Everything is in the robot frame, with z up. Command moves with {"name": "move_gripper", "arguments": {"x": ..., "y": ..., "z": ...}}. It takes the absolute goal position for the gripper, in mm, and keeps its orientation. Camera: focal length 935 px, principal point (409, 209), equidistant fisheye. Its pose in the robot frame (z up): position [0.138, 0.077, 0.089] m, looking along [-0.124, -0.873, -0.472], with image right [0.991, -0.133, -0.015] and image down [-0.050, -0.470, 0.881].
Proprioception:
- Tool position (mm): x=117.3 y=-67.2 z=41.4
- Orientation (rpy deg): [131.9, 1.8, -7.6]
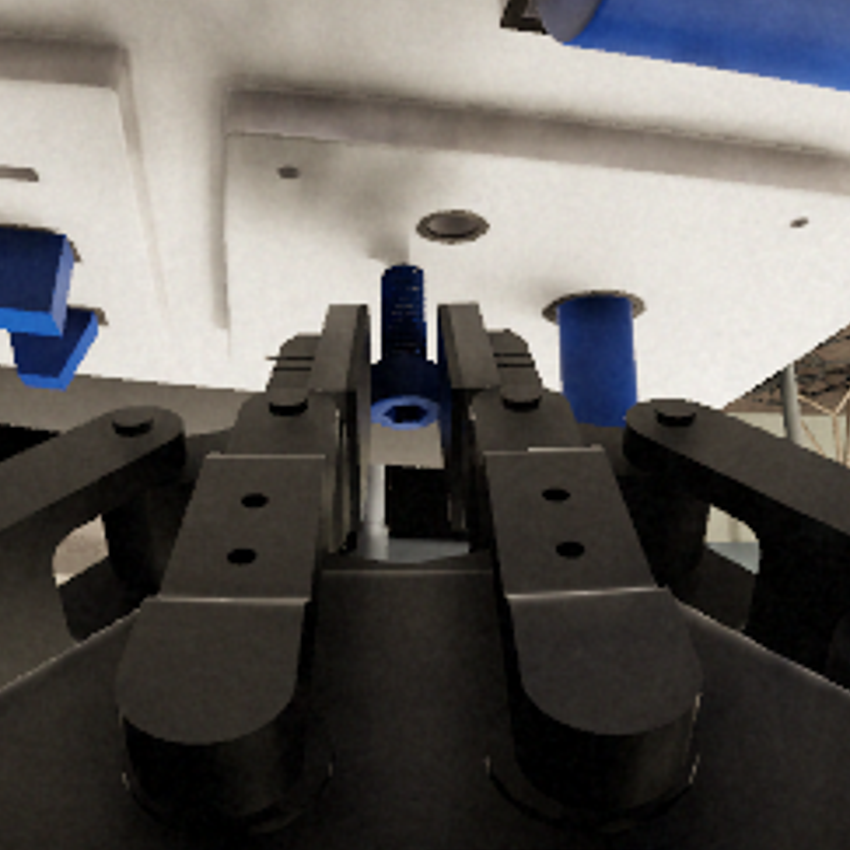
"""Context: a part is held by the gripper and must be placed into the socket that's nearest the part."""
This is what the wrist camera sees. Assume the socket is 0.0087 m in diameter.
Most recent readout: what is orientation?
[131.9, 1.8, -7.6]

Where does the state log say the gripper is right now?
x=117.3 y=-67.2 z=41.4
